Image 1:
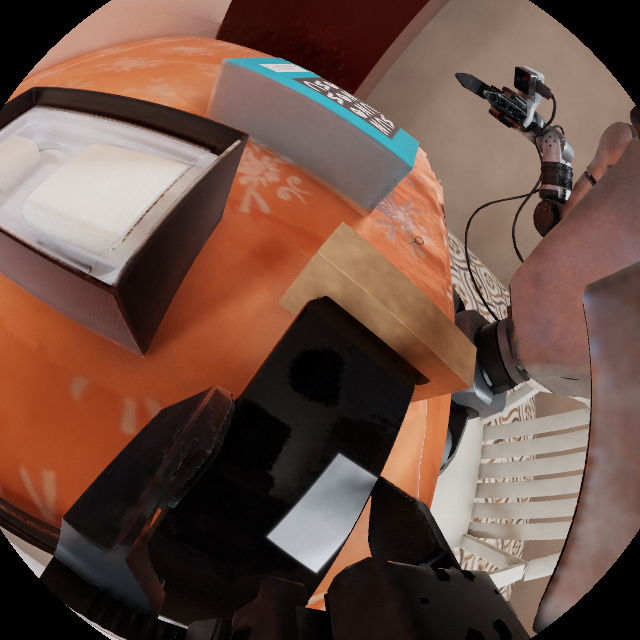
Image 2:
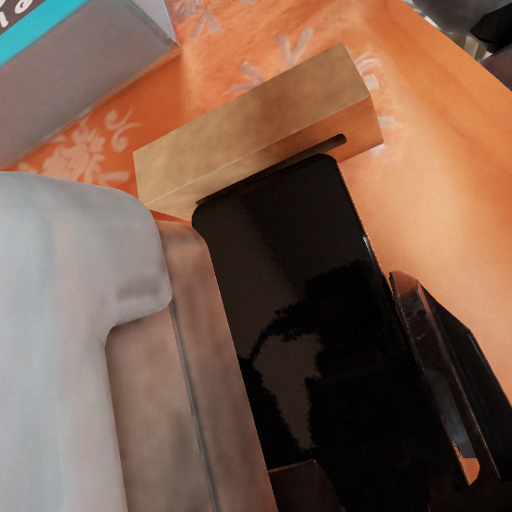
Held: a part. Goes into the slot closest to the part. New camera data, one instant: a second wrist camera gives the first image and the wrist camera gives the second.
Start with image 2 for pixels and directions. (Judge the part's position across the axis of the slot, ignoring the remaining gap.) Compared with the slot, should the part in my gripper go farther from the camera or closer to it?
It should go closer to the camera.

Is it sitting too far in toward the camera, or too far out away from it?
Too far out away from it

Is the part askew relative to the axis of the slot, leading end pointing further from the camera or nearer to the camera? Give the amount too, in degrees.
nearer, 3°

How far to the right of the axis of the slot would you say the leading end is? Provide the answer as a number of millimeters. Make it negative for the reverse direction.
-5.5

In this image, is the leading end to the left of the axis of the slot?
yes

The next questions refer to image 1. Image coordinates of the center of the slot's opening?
(377, 345)

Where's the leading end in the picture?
(368, 341)

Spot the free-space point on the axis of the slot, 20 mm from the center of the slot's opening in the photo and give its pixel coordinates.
(364, 377)

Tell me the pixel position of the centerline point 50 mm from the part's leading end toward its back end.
(321, 429)

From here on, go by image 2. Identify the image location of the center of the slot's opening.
(269, 172)

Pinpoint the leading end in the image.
(258, 180)

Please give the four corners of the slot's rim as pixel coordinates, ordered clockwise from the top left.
(192, 202), (343, 132), (348, 141), (206, 207)

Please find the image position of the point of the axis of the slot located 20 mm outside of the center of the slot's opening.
(282, 213)

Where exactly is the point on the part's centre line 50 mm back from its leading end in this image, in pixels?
(292, 292)

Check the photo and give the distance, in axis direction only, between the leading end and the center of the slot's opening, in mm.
1.2 mm

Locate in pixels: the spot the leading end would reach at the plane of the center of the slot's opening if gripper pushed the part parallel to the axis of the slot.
(258, 178)

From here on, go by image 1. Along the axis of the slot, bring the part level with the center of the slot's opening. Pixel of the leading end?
(369, 339)

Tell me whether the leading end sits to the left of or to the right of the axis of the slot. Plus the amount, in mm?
left, 5.3 mm

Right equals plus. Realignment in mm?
5.3 mm
